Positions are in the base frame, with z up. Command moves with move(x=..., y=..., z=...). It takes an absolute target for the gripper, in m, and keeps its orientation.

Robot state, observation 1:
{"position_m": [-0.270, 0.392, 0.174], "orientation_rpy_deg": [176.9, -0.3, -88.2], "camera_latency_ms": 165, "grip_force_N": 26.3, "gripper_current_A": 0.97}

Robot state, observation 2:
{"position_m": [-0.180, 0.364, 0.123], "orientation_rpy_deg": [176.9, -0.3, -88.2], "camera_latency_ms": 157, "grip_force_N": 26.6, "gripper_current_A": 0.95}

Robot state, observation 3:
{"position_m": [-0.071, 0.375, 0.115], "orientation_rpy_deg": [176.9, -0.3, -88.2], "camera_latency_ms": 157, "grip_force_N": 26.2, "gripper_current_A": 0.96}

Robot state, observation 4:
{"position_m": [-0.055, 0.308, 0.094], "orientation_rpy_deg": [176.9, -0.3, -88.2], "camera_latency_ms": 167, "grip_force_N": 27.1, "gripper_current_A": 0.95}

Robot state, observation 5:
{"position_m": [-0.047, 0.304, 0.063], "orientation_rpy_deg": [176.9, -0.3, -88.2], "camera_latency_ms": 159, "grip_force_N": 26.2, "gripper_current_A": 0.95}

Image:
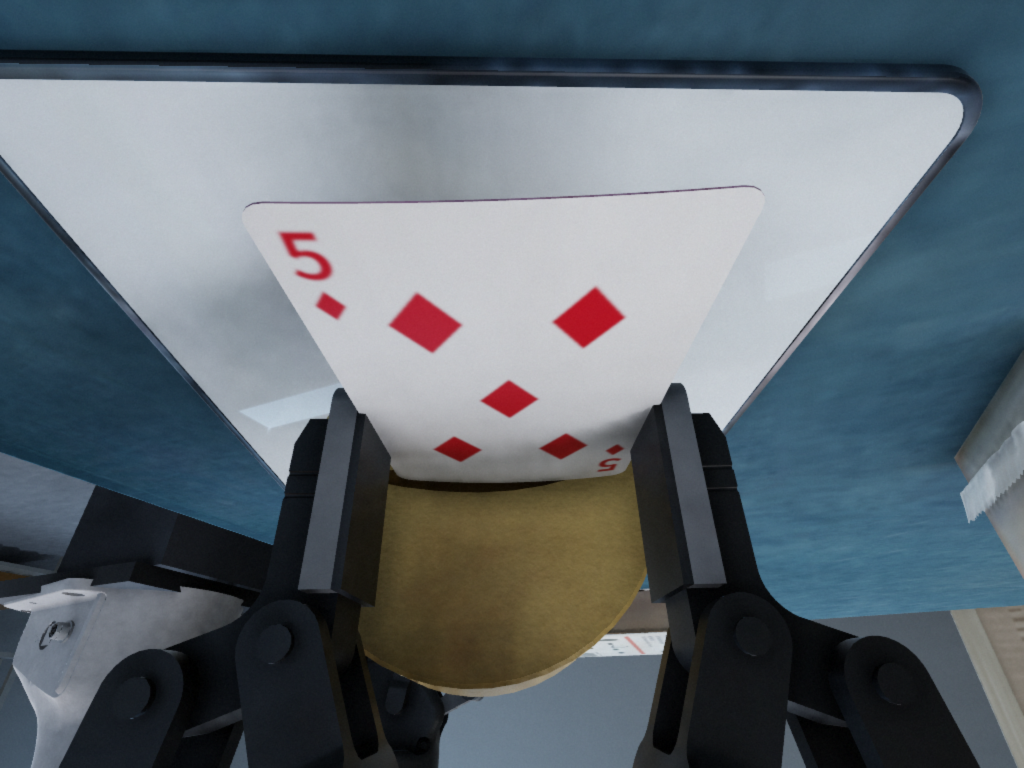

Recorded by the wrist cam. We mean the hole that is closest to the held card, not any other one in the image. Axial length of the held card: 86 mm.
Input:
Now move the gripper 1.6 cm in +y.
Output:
move(x=-0.047, y=0.320, z=0.063)
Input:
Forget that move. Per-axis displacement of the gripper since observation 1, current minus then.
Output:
[0.223, -0.088, -0.111]
